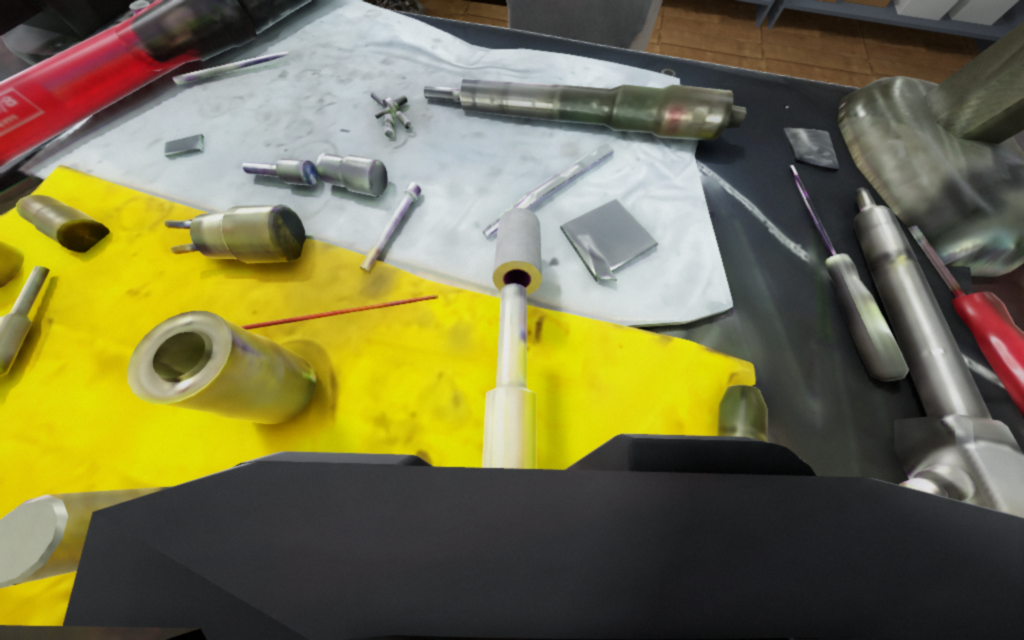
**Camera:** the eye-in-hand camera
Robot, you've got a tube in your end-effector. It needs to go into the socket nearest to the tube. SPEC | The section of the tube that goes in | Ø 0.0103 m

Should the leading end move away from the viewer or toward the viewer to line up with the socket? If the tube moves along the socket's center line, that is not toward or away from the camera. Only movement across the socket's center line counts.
away
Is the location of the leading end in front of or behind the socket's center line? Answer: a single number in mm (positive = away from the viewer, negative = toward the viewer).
-5
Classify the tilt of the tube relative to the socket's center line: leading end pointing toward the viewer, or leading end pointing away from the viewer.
toward
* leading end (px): [514, 289]
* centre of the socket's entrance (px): [517, 279]
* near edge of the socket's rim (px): [517, 269]
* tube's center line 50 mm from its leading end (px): [510, 421]
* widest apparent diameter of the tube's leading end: 26 px
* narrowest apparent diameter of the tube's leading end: 12 px
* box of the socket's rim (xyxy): [504, 269, 530, 288]
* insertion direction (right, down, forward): [0.04, -0.77, 0.64]
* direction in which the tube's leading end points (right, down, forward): [0.03, -0.92, 0.39]
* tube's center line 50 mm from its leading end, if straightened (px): [508, 409]
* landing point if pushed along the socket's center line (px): [514, 270]
